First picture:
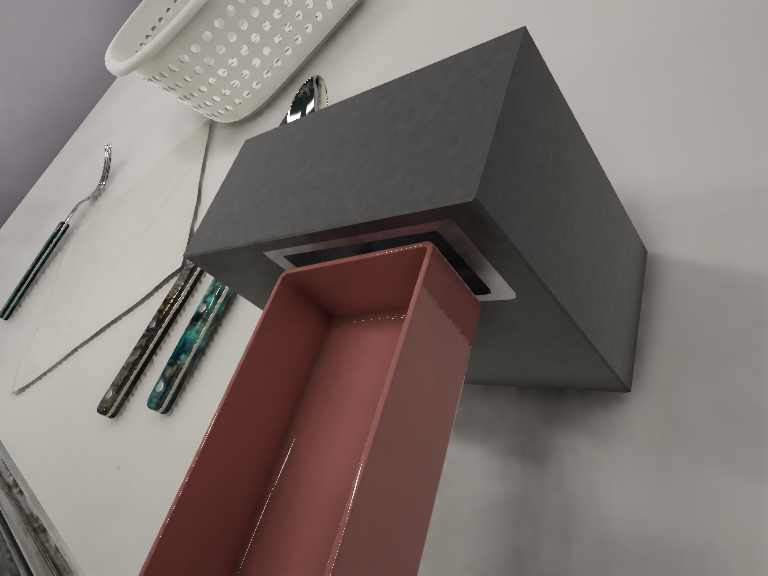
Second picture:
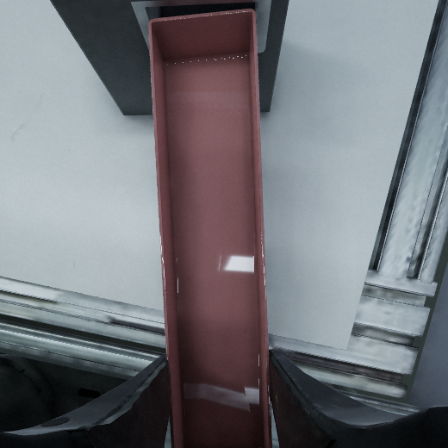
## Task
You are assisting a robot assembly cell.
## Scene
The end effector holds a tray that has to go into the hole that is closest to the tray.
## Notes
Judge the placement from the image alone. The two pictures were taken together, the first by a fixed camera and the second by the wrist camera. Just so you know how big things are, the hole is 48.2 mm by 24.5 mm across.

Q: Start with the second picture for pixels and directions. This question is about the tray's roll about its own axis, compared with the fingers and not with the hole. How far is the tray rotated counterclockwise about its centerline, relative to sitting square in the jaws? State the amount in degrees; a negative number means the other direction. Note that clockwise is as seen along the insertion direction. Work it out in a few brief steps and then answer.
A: Across its leading end, its midline runs from (155, 41) to (253, 31)
Square in the fingers, that would run from (154, 40) to (253, 32)
So it's rolled about 1° counterclockwise
Final answer: 1
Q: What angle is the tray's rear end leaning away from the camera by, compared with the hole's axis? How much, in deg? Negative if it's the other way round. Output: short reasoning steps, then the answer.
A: Leading end at (203, 36)
50 mm back along its center line: (208, 148)
If it were straight, that would be at (202, 151)
The difference has a component of 3.5 px towards the camera
At about 0.98 px/mm, that's 3.5 / 0.98 = 3.6 mm
Its rear end leans asin(3.6 / 50) = 4° that way, so its leading end points away from the camera
Final answer: -4
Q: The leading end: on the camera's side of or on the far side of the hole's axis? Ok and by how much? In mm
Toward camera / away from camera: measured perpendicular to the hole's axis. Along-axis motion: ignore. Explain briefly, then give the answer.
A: The second picture: leading end at (203, 36), hole at (204, 29)
The first picture: leading end at (378, 284), hole at (382, 273)
Let g be the gap along the axis, d the offset away from the second picture's camera, and s the offset to the right in the second picture
s ≈ -0.2 mm
In the second picture it looks 2.3 mm out along the axis: 0.79 g + 0.61 d = 2.3
In the first picture it looks 0.0 mm across the axis (right is positive): 0.65 d + 0.76 s = 0.0
Solving: g = 2.7 mm, d = 0.2 mm
Final answer: far side, 0.2 mm
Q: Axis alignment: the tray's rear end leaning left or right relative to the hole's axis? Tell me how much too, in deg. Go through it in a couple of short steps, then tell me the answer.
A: Leading end at (203, 36)
50 mm back along its center line: (208, 148)
If it were straight, that would be at (202, 151)
The difference has a component of 6.1 px right
At about 2.11 px/mm, that's 6.1 / 2.11 = 2.9 mm
Its rear end leans asin(2.9 / 50) = 3° that way, so its leading end points left
Final answer: right, 3°
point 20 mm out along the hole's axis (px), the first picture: (355, 349)
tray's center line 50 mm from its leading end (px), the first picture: (302, 496)
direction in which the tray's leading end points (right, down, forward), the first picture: [0.29, -0.81, 0.51]
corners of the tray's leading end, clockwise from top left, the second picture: (148, 18), (255, 7), (252, 52), (160, 61)
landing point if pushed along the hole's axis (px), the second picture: (203, 29)
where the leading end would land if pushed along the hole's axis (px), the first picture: (382, 274)
